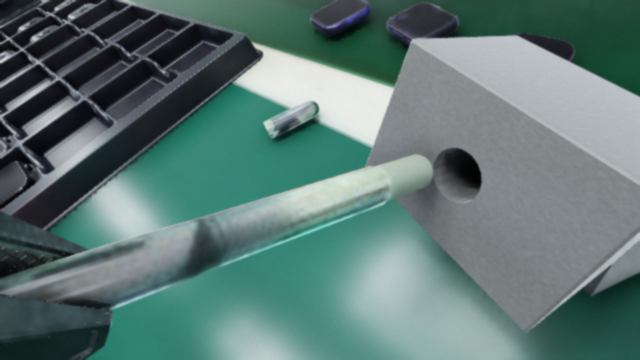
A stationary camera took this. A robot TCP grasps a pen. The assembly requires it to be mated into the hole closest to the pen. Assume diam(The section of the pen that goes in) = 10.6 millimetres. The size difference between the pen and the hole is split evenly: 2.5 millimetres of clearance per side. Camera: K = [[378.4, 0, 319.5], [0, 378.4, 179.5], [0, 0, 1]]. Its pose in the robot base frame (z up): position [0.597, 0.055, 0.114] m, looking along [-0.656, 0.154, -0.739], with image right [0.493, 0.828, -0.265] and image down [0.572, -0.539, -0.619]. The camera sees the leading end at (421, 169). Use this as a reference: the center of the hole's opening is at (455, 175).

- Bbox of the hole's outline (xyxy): [433, 147, 481, 202]
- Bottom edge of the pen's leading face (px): (427, 186)
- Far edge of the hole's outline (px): (434, 182)
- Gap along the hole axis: 3.6 mm
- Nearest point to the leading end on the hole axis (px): (447, 178)

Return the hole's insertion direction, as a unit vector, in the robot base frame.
[-0.06, 0.88, -0.47]

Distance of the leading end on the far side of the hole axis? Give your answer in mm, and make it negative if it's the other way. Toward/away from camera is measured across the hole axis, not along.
7.6

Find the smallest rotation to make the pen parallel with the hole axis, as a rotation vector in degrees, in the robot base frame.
[-1, 0, -1]

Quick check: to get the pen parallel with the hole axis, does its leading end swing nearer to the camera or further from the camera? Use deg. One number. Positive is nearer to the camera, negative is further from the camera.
-1

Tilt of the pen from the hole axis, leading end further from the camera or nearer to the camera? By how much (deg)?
Nearer, 1 deg
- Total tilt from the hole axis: 2 deg
